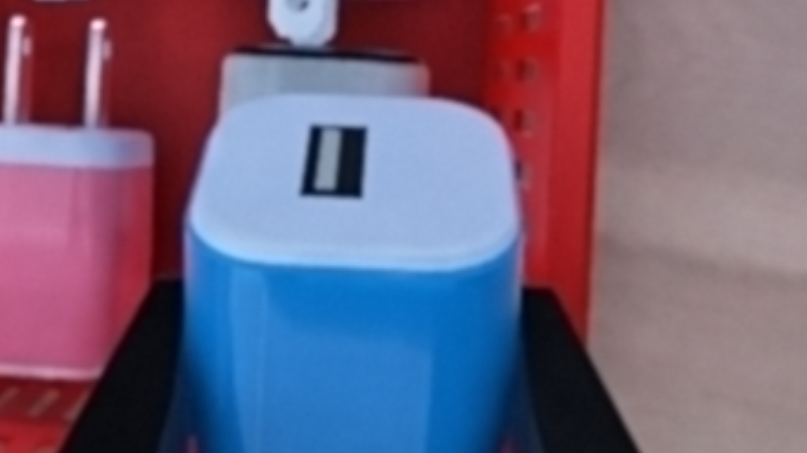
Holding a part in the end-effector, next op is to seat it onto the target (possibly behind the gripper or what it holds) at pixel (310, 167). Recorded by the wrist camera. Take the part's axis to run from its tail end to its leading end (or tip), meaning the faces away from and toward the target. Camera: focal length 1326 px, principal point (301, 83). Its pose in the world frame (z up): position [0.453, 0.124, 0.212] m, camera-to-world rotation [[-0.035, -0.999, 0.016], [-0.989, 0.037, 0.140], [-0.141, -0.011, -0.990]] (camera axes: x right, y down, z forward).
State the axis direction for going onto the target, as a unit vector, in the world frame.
[0.00, 0.00, -1.00]

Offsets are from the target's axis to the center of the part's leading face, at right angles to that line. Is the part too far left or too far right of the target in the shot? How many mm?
Right, 10.2 mm

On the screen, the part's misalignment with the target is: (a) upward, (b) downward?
(b) downward

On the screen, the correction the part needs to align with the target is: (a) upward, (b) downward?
(a) upward

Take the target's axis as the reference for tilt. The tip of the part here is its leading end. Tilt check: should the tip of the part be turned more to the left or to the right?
right

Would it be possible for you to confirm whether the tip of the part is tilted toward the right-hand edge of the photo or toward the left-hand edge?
It is tilted toward the left-hand edge.

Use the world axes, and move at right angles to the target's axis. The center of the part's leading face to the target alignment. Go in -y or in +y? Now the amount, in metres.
+y, 0.0100 m

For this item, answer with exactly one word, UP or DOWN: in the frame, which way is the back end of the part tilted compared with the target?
DOWN

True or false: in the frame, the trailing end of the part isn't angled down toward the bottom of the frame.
False

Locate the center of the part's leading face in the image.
(359, 224)

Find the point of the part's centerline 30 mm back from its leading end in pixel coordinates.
(346, 415)

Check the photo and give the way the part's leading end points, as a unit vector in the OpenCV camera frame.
[0.08, -0.47, 0.88]

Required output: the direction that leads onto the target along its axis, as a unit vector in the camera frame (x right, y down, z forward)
[0.14, 0.01, 0.99]

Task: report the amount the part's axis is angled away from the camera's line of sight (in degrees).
34 degrees

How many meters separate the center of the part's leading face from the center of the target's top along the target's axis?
Hard to tell from nearly end-on: about 0.0210 to 0.0400 m. A side view would help.

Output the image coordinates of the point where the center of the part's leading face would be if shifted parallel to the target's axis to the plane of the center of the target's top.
(385, 199)
